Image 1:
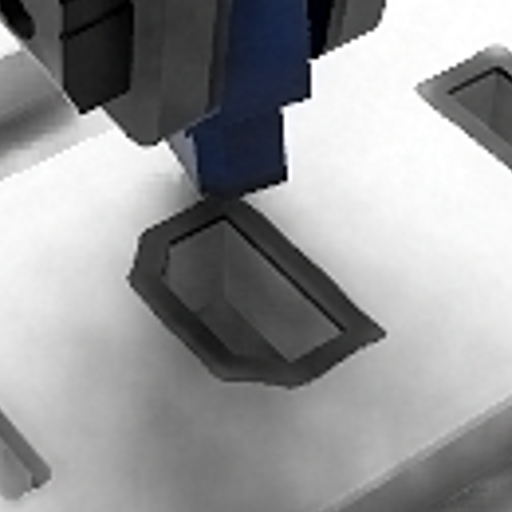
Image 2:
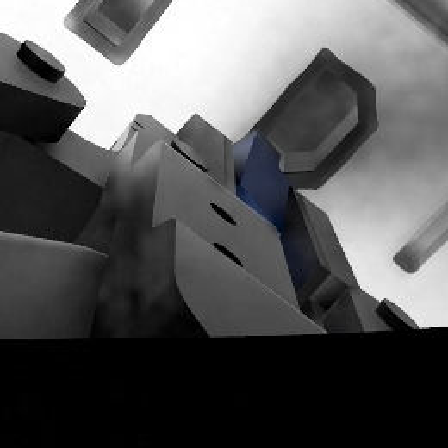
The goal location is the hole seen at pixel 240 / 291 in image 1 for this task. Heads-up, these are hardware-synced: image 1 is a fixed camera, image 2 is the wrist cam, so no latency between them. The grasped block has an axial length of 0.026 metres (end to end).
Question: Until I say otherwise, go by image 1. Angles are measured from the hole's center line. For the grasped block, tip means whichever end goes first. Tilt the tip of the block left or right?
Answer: Left

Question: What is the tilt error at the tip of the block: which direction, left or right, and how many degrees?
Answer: Right, 5°

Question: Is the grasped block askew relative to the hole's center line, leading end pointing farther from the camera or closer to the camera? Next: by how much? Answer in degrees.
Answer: closer, 4°

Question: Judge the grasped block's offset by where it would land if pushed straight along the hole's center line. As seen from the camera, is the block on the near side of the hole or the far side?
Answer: far

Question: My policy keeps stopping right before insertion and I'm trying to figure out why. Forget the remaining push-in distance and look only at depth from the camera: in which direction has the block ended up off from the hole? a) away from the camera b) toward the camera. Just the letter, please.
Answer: a
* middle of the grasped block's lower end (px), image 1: (214, 144)
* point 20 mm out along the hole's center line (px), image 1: (245, 128)
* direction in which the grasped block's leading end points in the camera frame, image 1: [0.07, 0.76, 0.65]
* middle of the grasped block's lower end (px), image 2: (233, 171)
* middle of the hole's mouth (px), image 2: (312, 129)
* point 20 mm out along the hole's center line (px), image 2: (309, 170)
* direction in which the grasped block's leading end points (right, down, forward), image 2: [0.20, -0.40, 0.89]
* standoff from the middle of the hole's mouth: 6 mm
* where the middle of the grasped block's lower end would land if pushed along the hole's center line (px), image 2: (236, 160)
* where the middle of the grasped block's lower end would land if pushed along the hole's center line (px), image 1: (214, 188)

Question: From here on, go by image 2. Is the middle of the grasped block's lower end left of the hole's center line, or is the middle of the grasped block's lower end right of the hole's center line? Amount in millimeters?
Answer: left, 11 mm

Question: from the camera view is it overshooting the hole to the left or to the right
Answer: to the left
